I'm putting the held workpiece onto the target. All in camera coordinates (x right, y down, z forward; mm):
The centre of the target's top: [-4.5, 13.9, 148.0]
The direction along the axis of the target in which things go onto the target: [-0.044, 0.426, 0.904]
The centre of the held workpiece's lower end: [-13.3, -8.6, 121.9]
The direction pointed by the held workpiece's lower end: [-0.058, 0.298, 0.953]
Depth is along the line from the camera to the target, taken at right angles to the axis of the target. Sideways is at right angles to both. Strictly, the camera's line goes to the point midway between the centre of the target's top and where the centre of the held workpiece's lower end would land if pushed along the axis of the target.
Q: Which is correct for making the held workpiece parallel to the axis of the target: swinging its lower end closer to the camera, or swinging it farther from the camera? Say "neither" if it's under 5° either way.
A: closer
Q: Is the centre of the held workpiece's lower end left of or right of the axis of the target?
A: left
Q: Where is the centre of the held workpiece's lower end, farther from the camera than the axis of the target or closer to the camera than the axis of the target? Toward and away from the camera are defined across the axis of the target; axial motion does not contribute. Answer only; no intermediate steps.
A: farther
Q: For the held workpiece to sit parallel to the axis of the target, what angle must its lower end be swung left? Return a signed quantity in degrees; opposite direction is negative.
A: -0.3
